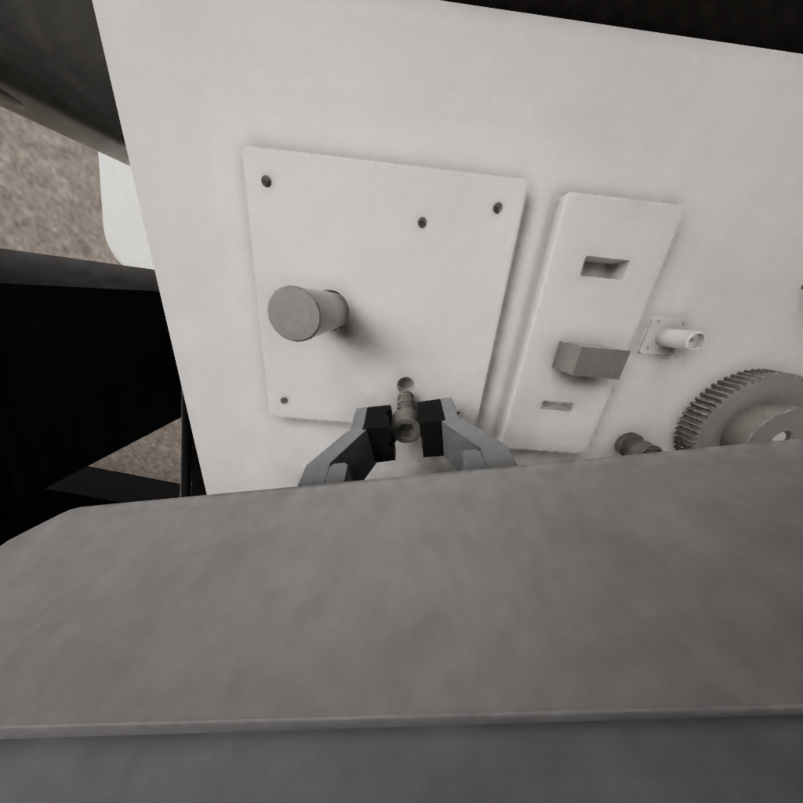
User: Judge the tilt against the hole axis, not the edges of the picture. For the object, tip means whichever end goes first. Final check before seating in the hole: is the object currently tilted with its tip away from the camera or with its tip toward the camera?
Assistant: It is tilted with its tip 8.3° toward the camera.
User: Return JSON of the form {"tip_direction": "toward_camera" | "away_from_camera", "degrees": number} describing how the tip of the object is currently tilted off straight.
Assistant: {"tip_direction": "toward_camera", "degrees": 8.3}
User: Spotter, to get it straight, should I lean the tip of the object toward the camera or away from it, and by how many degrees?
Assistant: Away from the camera, 8.3°
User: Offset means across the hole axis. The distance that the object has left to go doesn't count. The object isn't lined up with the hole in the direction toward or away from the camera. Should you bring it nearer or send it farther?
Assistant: Nearer
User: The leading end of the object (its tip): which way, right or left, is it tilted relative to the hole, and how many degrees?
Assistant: Right, 1.6°
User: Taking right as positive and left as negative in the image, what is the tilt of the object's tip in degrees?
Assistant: 1.6°
